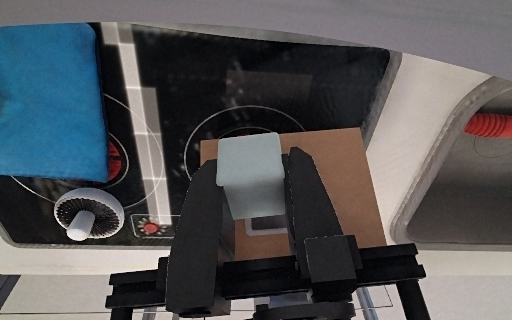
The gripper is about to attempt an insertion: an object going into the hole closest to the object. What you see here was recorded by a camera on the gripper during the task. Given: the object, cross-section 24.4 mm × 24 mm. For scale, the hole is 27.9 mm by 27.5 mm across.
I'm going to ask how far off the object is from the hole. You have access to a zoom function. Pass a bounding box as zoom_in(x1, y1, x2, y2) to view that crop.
zoom_in(170, 130, 320, 280)
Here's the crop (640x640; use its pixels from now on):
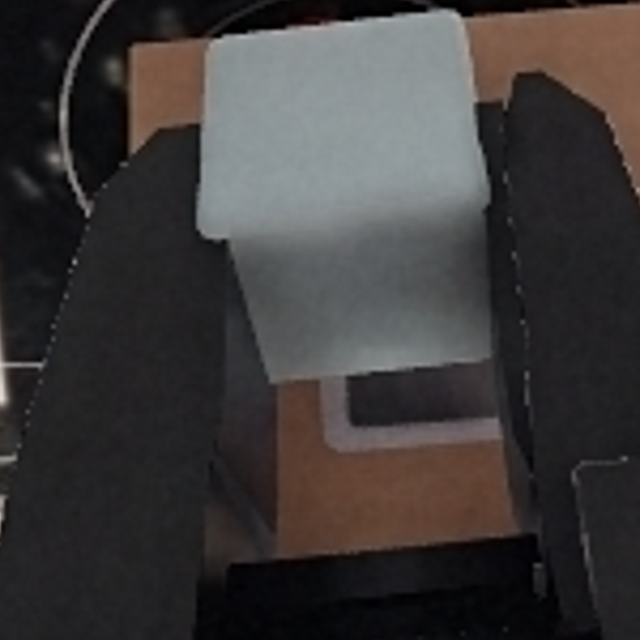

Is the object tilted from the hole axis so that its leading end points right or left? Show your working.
Leading end at [368, 276]
20 mm back along its center line: [342, 140]
If it were straight, that would be at [360, 211]
The difference has a component of 18.7 px left
At about 11.44 px/mm, that's 18.7 / 11.44 = 1.6 mm
Its rear end leans asin(1.6 / 20) = 5° that way, so its leading end points right
Answer: Right

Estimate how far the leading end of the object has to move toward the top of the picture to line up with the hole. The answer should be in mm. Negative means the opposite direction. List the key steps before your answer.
Leading end at [368, 276], hole at [452, 304]
Gap along the axis ≈ 27.2 mm
Pushed straight in, it lands at [377, 340]
Its miss has a component of 35.0 px toward the bottom of the picture
Scale that way ≈ 8.19 px/mm
Offset = 35.0 / 8.19 = 4.3 mm
Answer: 4.3

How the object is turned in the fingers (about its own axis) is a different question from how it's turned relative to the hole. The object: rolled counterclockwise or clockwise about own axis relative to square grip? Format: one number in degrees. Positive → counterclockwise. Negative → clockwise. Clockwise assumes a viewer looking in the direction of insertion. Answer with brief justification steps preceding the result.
Across its leading end, its midline runs from [249, 290] to [489, 263]
Square in the fingers, that would run from [249, 290] to [488, 262]
So it's rolled about 0°
Answer: 0

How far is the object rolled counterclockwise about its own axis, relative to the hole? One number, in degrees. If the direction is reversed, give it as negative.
0

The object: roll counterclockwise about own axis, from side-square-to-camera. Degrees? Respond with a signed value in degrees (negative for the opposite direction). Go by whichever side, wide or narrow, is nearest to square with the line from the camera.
-6

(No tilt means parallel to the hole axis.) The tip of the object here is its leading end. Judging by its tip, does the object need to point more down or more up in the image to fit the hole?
up

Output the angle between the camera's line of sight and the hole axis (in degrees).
15°

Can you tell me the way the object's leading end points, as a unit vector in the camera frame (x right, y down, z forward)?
[0.12, 0.69, 0.72]
